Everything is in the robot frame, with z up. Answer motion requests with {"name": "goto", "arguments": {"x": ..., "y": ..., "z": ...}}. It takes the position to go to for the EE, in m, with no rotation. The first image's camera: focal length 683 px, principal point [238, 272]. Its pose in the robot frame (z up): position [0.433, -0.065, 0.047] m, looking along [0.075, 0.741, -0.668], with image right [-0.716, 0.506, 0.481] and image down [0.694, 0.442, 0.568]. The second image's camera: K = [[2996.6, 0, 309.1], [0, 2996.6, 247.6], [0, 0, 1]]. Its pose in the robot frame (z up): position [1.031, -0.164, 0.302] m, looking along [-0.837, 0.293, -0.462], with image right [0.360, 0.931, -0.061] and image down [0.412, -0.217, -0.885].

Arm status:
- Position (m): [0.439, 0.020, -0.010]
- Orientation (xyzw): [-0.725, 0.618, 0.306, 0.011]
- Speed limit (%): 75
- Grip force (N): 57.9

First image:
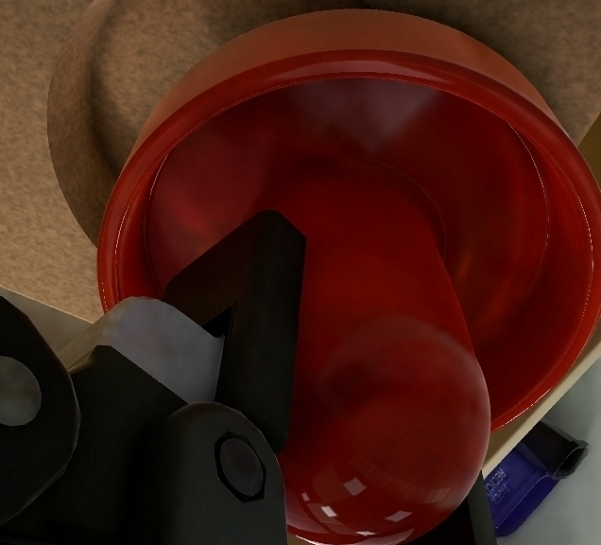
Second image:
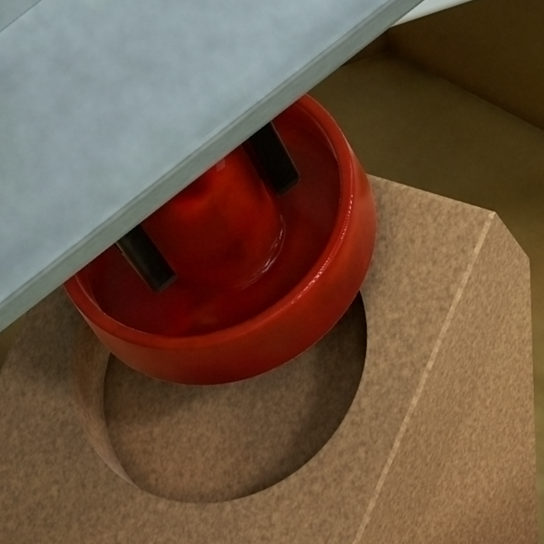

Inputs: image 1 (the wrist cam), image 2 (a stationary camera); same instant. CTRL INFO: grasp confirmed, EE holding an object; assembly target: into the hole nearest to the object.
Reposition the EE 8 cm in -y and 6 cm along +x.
{"name": "goto", "arguments": {"x": 0.499, "y": -0.060, "z": -0.010}}
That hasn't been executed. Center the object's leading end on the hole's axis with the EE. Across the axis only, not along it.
{"name": "goto", "arguments": {"x": 0.450, "y": 0.008, "z": -0.025}}
